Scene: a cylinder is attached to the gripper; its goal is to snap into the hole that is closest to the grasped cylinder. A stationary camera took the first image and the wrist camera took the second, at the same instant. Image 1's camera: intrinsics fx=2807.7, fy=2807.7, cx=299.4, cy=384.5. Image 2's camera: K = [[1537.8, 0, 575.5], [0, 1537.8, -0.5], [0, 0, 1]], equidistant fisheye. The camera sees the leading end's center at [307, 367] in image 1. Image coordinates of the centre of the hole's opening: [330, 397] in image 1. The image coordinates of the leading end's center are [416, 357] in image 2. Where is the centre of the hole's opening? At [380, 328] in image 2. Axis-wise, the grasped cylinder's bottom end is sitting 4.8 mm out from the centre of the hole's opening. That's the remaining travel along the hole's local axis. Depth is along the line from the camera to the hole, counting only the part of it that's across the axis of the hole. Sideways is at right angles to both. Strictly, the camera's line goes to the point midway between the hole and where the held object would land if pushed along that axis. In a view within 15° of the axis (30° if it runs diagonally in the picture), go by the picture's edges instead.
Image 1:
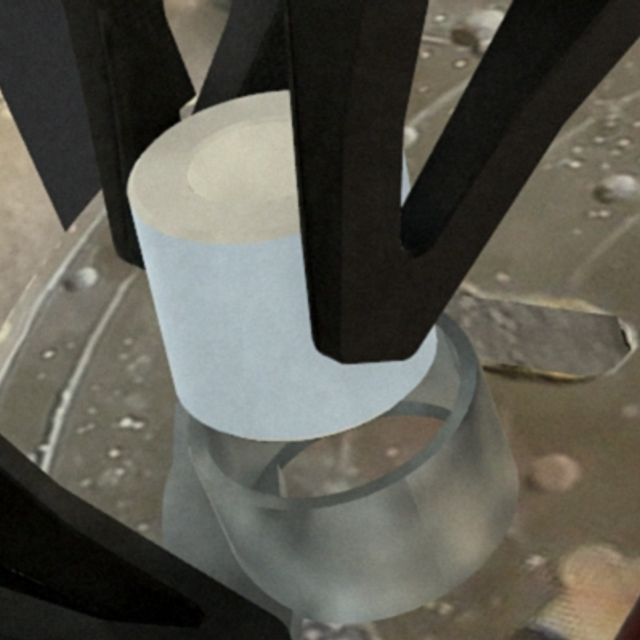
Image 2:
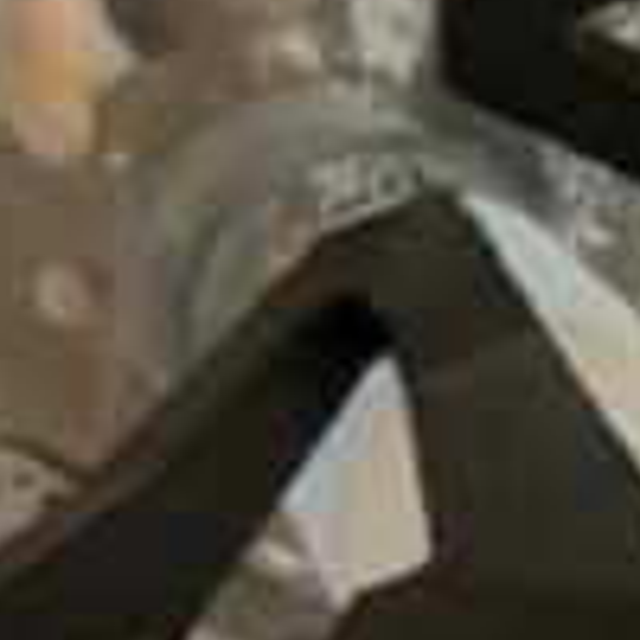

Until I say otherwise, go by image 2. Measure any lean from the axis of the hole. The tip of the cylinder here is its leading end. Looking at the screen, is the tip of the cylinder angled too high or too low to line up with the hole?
Too high

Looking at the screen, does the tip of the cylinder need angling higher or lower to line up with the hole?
Lower

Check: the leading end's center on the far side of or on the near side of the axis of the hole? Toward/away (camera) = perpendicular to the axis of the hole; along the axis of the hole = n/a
Far side

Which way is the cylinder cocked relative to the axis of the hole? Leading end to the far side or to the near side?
Far side

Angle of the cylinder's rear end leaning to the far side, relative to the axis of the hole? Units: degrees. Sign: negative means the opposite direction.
-2

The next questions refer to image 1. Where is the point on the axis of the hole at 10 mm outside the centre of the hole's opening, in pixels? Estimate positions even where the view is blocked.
[309, 343]

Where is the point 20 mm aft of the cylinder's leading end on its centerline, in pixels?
[280, 240]

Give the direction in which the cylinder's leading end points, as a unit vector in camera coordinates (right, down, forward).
[0.17, 0.80, 0.57]

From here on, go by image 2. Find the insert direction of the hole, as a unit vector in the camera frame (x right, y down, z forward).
[-0.53, -0.10, 0.85]

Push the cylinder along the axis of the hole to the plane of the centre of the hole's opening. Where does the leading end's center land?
[395, 343]

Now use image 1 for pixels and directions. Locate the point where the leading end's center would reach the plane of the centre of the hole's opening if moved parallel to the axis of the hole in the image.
[317, 393]
